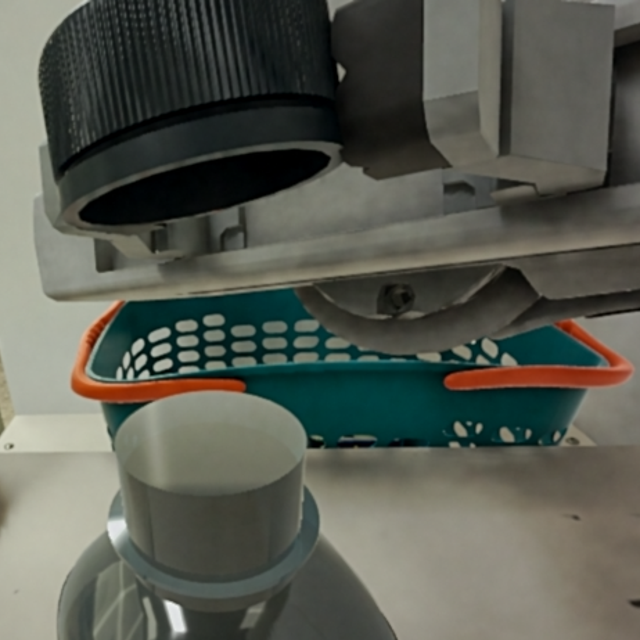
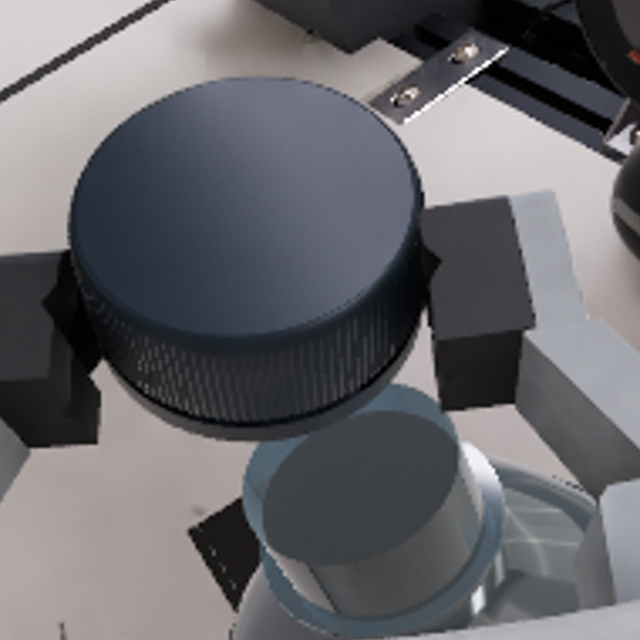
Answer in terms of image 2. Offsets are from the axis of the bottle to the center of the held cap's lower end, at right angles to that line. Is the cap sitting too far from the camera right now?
No
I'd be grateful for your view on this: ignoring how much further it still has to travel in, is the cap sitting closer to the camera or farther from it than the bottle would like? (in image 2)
closer
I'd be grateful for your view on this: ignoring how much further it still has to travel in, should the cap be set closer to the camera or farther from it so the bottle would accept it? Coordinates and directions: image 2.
farther
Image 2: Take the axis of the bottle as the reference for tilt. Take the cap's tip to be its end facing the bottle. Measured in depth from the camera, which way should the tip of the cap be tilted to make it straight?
Toward the camera
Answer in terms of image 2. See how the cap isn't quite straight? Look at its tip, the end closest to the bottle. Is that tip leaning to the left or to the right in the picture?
Left
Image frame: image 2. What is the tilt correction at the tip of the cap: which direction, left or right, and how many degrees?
Right, 10.8°
